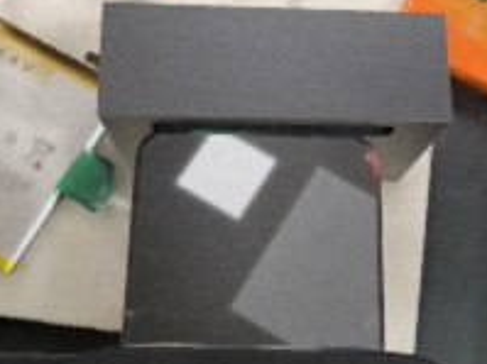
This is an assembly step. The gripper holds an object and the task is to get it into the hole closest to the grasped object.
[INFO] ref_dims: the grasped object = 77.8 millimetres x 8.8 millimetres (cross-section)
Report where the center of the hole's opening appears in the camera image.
(274, 129)
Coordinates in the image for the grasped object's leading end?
(260, 134)
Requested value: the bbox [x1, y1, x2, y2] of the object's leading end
[151, 125, 366, 142]
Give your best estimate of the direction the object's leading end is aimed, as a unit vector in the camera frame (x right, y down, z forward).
[0.00, -0.96, 0.27]
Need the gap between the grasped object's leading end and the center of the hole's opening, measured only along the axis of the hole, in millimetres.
3 mm
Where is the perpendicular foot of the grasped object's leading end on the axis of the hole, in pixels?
(275, 138)
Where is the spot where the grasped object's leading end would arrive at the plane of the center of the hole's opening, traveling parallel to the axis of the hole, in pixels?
(260, 125)
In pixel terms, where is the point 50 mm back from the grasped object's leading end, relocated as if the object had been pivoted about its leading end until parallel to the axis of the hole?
(261, 289)
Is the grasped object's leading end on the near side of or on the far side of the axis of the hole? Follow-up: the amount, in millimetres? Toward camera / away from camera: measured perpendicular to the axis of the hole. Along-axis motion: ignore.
Can't tell exactly from this view: somewhere between 11 mm to the near side and 0 mm. A closer look or another angle would help.
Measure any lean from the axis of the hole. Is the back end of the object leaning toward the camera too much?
Yes
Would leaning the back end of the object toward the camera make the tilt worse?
Yes
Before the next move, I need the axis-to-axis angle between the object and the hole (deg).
3°
